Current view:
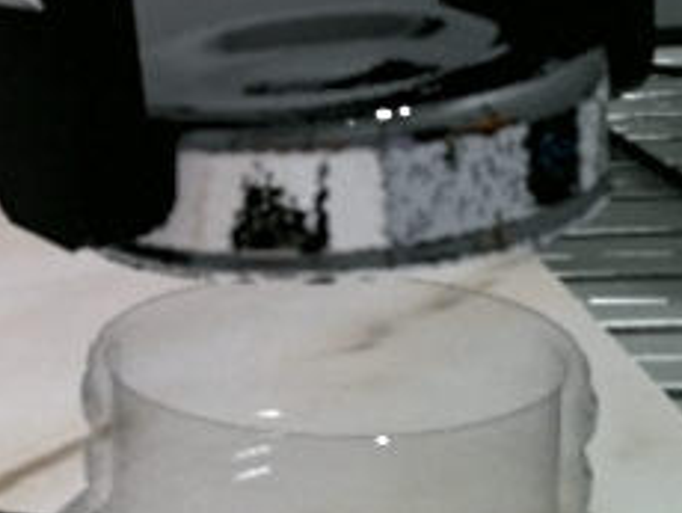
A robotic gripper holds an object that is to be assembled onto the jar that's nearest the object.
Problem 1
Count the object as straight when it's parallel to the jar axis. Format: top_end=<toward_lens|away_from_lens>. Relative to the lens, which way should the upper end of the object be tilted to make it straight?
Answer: top_end=away_from_lens
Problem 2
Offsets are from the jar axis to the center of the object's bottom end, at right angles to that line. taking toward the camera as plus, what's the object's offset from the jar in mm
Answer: -7 mm
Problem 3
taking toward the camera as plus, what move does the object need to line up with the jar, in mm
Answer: +7 mm
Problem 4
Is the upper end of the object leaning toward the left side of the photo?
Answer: Yes
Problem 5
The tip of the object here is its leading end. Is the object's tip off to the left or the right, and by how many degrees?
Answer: The right, 3.3°
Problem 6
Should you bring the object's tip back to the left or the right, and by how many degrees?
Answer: The left, 3.3°
